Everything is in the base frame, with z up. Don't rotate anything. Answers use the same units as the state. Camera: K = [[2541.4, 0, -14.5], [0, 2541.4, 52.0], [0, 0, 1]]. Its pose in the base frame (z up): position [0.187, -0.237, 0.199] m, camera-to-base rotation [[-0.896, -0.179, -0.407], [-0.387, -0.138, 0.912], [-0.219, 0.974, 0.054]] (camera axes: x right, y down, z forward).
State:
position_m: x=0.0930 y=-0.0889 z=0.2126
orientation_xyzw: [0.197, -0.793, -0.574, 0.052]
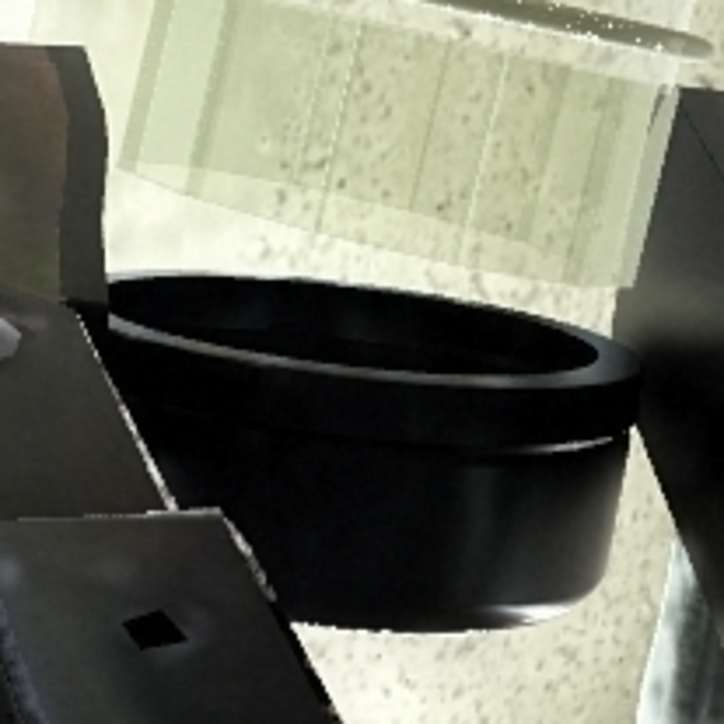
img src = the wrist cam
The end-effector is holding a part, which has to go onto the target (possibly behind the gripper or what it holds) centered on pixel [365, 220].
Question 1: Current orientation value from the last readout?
[0.197, -0.793, -0.574, 0.052]
